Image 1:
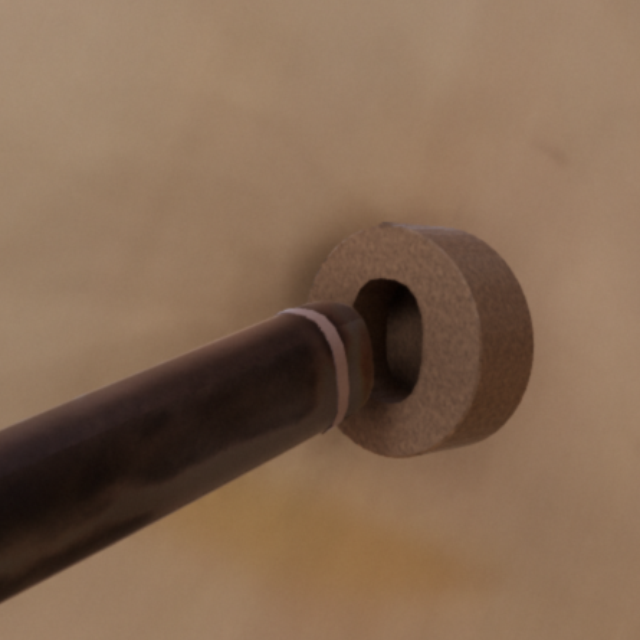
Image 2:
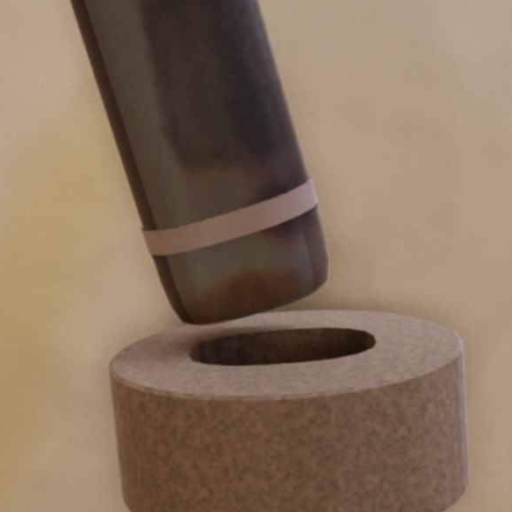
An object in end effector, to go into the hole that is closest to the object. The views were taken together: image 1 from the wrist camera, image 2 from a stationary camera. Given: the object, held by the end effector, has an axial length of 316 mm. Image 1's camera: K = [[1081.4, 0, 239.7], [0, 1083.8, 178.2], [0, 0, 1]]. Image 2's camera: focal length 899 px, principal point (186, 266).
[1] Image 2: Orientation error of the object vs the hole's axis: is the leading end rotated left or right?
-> right

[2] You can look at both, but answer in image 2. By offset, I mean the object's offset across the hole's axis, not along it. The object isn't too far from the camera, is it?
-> Yes, it is.

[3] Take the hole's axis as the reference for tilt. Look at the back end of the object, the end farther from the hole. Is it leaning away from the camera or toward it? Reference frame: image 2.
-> Toward it

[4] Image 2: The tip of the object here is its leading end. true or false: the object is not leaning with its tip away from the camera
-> false

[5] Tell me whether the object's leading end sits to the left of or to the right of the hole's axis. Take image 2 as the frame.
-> left

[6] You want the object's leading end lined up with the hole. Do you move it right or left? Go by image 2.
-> right

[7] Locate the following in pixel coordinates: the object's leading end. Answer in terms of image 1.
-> (343, 352)

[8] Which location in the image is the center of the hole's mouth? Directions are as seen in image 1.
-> (384, 340)

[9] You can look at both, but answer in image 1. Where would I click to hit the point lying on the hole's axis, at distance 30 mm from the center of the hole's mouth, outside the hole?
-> (306, 346)

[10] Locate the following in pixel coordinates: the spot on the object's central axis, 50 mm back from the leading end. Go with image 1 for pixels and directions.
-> (218, 412)

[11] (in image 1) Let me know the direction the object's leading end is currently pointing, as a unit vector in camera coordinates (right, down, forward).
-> [0.65, -0.16, 0.74]

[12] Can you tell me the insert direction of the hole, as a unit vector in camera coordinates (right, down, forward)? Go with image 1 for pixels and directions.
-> [0.74, 0.05, 0.67]

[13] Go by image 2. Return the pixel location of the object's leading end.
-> (255, 298)

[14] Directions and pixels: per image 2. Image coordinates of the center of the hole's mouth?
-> (281, 345)

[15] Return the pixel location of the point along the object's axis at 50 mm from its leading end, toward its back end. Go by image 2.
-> (173, 31)

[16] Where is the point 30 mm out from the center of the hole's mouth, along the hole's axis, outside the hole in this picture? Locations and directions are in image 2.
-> (268, 175)

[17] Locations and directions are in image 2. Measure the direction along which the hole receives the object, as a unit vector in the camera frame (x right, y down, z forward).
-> [0.09, 0.99, 0.14]

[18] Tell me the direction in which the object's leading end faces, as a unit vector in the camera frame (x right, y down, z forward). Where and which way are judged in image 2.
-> [0.30, 0.93, 0.23]

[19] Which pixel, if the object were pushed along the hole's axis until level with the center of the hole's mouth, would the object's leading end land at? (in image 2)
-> (258, 336)

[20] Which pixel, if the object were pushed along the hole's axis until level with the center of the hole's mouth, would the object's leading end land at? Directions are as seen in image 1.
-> (361, 351)
